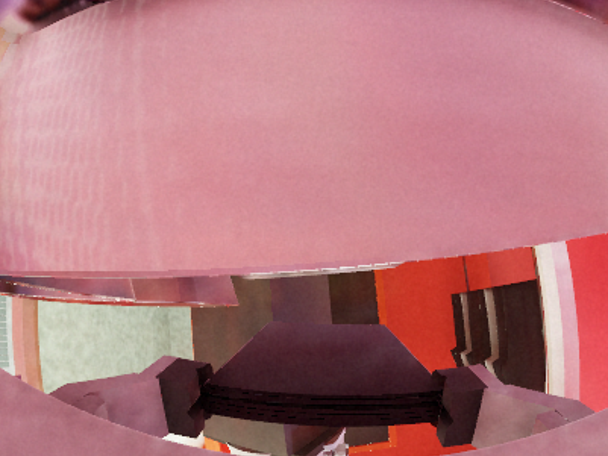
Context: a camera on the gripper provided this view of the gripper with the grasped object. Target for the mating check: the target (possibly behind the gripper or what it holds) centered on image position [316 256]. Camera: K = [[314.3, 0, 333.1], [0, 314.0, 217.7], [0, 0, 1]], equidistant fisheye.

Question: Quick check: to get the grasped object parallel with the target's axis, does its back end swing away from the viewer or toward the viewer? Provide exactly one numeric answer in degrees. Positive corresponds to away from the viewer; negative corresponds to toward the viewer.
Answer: -8
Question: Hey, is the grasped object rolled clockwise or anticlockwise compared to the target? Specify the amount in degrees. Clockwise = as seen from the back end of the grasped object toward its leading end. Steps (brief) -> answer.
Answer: Across its leading end, its midline runs from x=243, y=341 to x=409, y=346
Matched to the target, that would run from x=242, y=341 to x=409, y=346
So it's rolled about 1° anticlockwise
=> anticlockwise, 1°
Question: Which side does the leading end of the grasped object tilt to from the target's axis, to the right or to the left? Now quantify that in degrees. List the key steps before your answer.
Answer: Leading end at x=325, y=346
10 mm back along its center line: x=325, y=370
If it were straight, that would be at x=327, y=370
The difference has a component of 2.7 px to the left
At about 2.52 px/mm, that's 2.7 / 2.52 = 1.1 mm
Its back end leans asin(1.1 / 10) = 6° that way, so its leading end points to the right
=> right, 6°
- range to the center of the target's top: 12.2 cm
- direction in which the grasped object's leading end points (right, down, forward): [0.03, -0.99, 0.14]
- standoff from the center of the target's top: 35.8 mm
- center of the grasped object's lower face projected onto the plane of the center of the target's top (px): x=318, y=258
